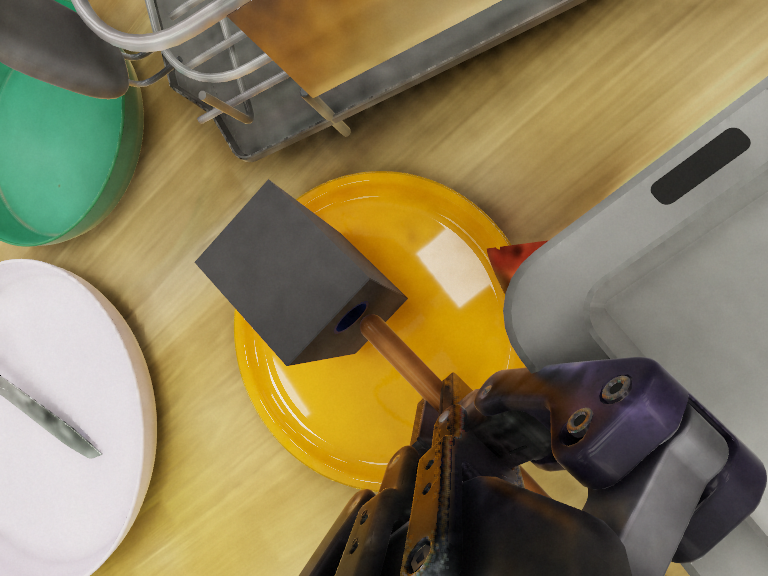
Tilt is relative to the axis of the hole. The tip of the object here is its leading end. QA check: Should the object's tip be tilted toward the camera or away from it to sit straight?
The tip should be tilted 7.7° away from the camera.
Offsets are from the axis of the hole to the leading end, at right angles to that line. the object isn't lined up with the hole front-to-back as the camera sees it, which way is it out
back, away from the camera
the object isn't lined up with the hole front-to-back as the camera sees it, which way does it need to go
forward, toward the camera
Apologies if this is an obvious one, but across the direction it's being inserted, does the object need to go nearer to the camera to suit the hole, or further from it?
nearer
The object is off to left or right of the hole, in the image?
Right
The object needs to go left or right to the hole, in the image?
Left
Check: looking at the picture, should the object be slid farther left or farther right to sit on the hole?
Farther left
